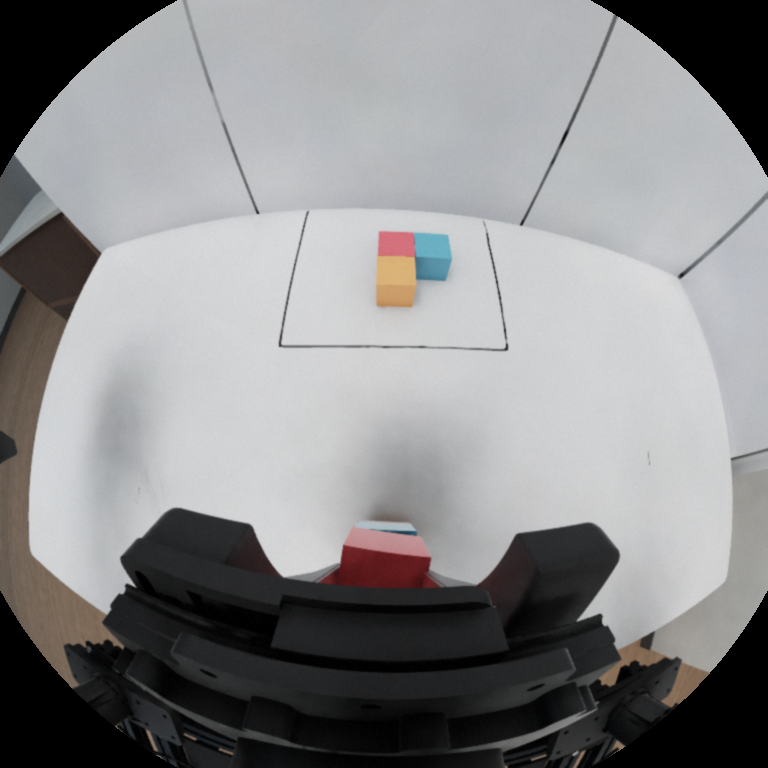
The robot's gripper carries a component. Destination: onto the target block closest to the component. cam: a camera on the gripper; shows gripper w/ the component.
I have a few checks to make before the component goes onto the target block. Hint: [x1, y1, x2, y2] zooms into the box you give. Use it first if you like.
[320, 490, 440, 610]
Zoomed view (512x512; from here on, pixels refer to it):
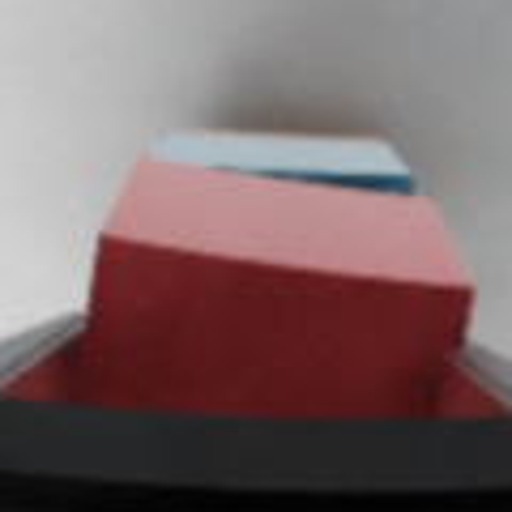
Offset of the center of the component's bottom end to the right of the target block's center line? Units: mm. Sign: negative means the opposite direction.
-2
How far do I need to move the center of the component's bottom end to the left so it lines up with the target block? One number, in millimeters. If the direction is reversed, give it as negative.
-2
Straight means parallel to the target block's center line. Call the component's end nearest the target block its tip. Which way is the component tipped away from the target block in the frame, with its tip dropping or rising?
rising
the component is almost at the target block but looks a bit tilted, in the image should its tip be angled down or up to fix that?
its tip should be angled down.
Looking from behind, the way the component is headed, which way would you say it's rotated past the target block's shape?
Clockwise.
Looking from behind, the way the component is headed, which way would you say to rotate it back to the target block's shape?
Counterclockwise.
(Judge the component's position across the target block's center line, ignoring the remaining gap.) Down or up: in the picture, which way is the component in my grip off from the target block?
up
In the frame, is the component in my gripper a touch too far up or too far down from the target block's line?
up
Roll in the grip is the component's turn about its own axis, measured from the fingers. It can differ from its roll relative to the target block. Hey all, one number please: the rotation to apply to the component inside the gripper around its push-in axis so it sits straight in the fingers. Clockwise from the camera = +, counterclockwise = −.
-7°
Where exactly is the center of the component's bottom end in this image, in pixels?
[260, 313]
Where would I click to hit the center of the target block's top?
[273, 295]
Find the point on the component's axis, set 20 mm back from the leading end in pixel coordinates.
[259, 365]
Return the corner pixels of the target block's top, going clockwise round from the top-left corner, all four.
[145, 160], [415, 174], [398, 419], [131, 407]
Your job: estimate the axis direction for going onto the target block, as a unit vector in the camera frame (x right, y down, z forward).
[-0.02, 0.33, 0.94]
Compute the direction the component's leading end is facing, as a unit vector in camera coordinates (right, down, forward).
[0.00, 0.25, 0.97]
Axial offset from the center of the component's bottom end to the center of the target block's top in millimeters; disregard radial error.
Hard to tell from nearly end-on: roughly 10 to 31 mm. A look from the side would settle it.
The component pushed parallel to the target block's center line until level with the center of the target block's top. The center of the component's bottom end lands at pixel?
[259, 282]
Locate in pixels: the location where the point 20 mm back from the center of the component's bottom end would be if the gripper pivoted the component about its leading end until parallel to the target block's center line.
[261, 353]
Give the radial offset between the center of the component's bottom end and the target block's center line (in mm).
3
